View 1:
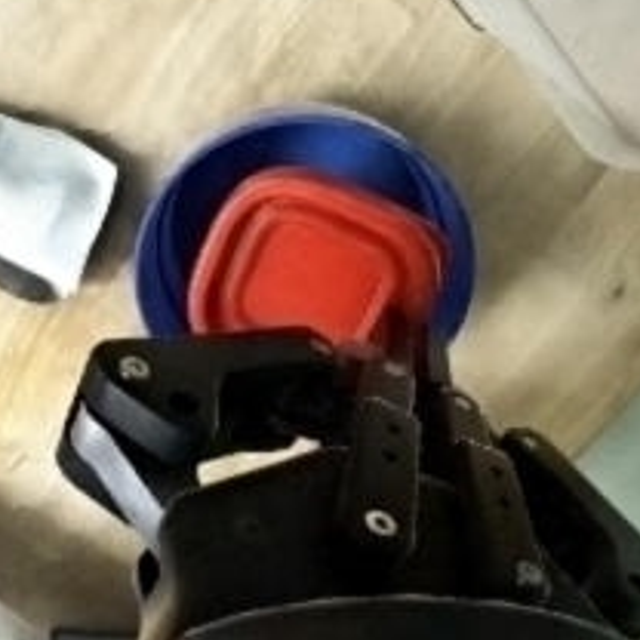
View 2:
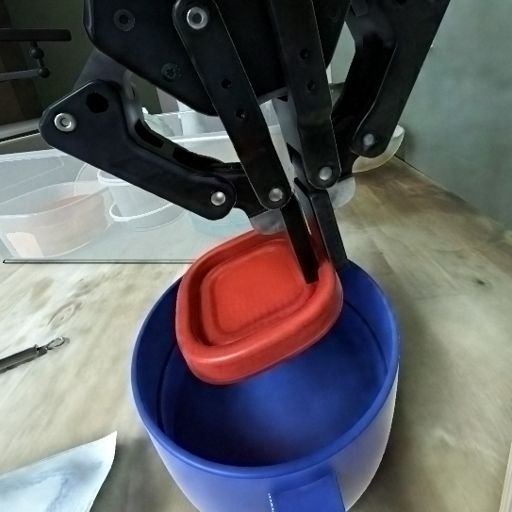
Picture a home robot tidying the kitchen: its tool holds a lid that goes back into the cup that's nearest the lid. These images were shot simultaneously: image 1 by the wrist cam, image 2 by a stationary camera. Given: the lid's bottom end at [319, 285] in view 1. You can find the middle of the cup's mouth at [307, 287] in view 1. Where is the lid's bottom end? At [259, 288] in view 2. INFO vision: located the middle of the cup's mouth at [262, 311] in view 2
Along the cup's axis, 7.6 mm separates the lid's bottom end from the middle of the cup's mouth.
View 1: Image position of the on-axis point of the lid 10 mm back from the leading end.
[315, 298]
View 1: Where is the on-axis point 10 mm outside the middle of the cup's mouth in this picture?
[309, 302]
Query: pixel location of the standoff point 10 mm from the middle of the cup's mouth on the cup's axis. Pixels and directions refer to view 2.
[258, 292]
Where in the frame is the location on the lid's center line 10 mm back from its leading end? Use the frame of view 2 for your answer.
[251, 271]
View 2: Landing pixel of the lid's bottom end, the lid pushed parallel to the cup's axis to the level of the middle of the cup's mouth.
[261, 302]
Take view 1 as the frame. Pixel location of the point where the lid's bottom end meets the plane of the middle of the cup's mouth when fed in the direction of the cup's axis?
[317, 274]
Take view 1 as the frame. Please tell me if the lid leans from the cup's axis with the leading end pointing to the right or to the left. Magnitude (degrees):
11° right
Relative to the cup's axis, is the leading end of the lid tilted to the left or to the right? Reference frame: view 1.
Right
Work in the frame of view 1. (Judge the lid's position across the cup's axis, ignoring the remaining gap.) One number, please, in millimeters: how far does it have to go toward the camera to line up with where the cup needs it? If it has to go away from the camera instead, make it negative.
-3.7 mm
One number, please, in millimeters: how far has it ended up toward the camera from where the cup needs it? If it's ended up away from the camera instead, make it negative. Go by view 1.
+3.7 mm
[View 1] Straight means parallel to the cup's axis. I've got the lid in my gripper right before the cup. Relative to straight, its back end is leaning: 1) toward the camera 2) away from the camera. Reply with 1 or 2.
1
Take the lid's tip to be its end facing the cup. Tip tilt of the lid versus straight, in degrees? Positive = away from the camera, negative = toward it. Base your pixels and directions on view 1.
+6°
